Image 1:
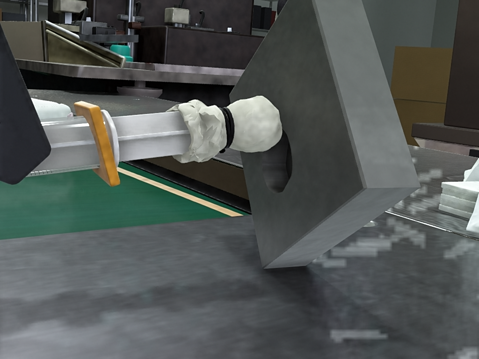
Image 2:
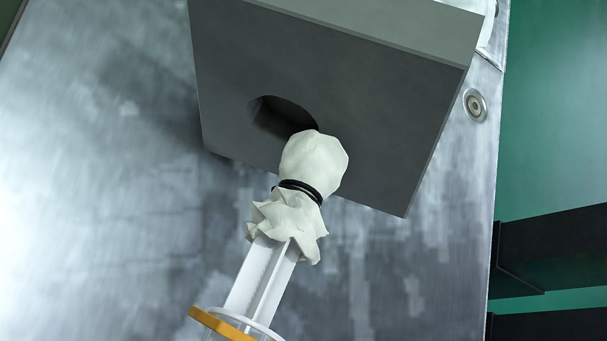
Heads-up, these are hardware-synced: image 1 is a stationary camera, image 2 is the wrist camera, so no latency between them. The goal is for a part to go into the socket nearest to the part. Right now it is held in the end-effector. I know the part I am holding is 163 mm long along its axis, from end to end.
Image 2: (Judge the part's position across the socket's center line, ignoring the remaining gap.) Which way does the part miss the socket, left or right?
right

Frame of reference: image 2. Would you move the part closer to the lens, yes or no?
No

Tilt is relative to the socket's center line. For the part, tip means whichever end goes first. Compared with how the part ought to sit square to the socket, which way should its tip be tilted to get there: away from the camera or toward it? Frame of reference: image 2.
Away from the camera

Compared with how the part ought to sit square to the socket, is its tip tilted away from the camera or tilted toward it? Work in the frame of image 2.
Toward it
